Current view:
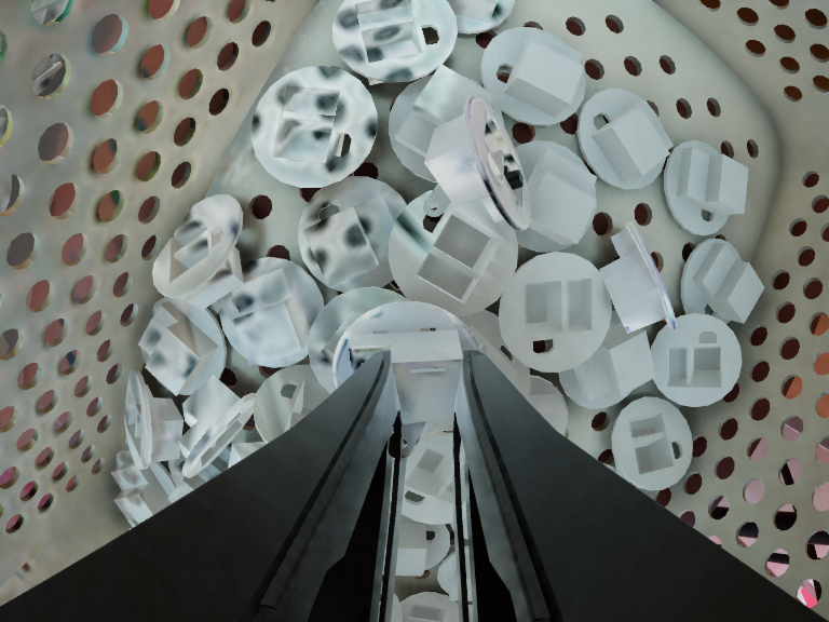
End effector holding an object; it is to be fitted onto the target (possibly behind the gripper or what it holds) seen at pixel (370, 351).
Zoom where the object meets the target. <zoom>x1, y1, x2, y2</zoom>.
<zoom>240, 210, 590, 560</zoom>
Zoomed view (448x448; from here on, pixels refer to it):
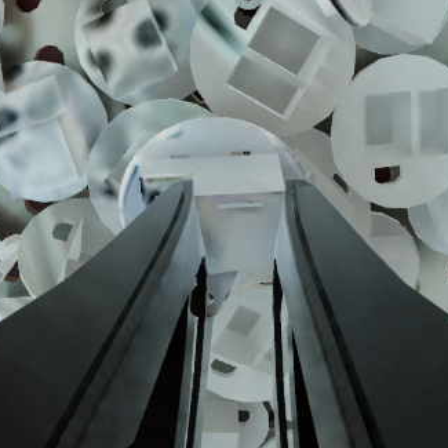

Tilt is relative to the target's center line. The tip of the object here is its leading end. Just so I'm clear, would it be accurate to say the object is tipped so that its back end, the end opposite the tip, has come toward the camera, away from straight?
No

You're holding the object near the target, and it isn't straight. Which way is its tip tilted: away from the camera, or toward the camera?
toward
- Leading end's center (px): (214, 203)
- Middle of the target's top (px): (166, 180)
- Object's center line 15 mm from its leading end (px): (215, 249)
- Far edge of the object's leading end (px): (205, 277)
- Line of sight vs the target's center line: 17°
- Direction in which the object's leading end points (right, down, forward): [-0.03, -0.35, 0.94]
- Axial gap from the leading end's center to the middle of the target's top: 14.2 mm
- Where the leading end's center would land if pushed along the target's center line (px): (213, 180)
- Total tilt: 10°
